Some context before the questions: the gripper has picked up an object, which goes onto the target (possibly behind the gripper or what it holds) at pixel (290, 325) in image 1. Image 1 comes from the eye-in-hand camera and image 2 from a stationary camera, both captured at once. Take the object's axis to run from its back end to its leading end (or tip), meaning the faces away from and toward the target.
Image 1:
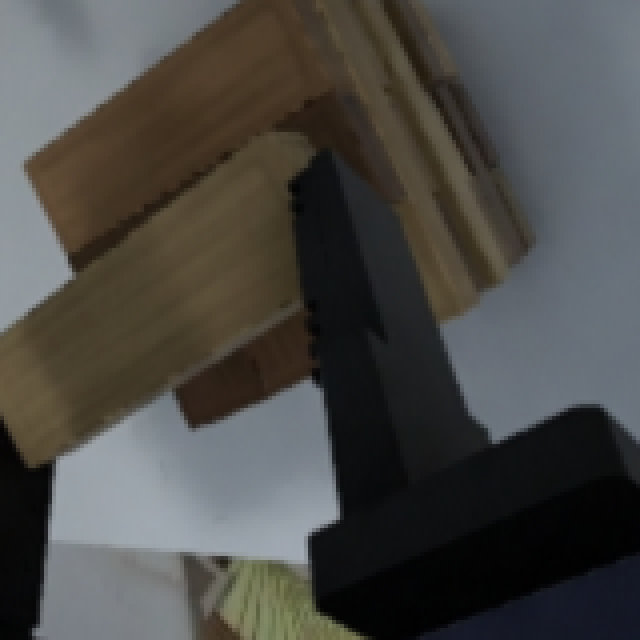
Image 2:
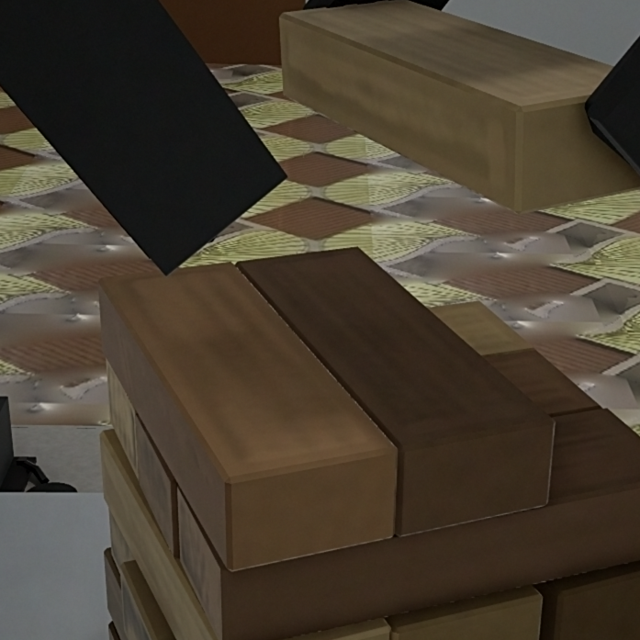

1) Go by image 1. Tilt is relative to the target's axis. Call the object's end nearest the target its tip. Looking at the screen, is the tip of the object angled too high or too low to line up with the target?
Too low

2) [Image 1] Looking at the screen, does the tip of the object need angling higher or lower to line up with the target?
Higher

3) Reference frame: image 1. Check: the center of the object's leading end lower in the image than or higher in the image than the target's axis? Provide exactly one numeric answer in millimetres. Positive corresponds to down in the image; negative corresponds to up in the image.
-10.3

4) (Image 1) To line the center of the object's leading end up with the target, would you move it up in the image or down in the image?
down

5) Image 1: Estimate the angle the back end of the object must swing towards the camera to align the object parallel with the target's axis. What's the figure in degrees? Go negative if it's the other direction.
-1

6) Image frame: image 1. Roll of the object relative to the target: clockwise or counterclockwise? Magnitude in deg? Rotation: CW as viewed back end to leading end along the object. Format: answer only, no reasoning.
counterclockwise, 6 degrees
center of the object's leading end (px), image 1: [176, 308]
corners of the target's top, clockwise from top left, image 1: [222, 296], [312, 249], [363, 356], [269, 396]
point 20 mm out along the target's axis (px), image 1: [246, 345]
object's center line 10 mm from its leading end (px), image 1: [144, 315]
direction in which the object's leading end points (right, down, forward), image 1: [0.50, -0.17, 0.85]
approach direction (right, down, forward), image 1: [0.49, -0.22, 0.84]
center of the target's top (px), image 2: [505, 386]
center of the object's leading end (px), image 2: [451, 136]
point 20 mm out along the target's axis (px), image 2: [513, 265]
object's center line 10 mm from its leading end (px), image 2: [451, 66]
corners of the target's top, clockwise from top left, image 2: [408, 367], [536, 347], [607, 406], [470, 430]
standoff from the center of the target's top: 39.8 mm
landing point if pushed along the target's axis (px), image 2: [439, 390]
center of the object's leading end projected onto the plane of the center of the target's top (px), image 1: [277, 274]
